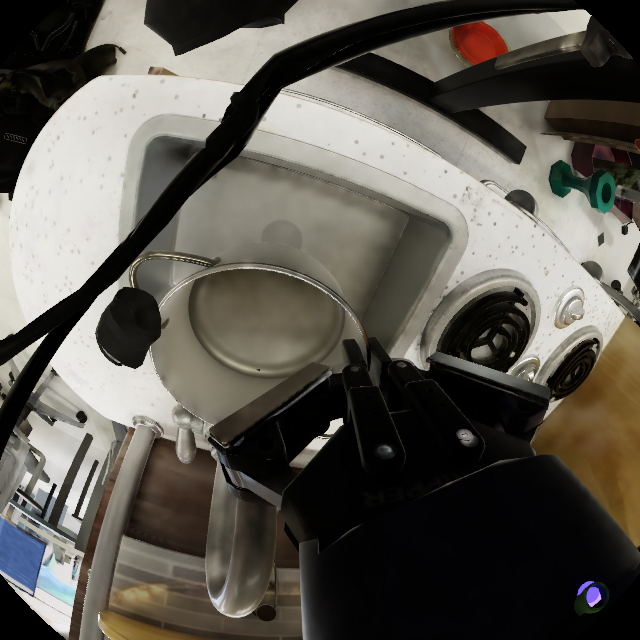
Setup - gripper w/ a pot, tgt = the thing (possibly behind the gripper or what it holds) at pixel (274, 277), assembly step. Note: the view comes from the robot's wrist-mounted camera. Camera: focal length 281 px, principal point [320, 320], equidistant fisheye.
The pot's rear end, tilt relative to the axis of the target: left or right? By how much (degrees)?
0.6° right
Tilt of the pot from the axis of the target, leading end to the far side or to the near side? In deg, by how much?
0.5° to the far side
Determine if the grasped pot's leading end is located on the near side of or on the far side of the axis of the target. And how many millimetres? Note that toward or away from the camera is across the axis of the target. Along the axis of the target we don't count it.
28.1 mm to the far side
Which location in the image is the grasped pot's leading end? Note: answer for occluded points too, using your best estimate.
[265, 315]
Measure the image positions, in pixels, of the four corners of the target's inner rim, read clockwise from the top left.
[148, 133], [458, 230], [369, 385], [133, 326]
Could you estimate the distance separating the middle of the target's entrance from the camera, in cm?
20.1 cm
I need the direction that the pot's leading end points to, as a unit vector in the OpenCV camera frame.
[-0.06, -0.54, 0.84]
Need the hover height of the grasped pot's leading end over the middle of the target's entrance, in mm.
6.9
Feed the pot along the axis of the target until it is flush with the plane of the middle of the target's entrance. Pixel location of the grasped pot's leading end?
[266, 310]
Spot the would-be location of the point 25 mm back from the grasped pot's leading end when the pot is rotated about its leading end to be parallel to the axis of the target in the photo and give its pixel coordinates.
[261, 335]
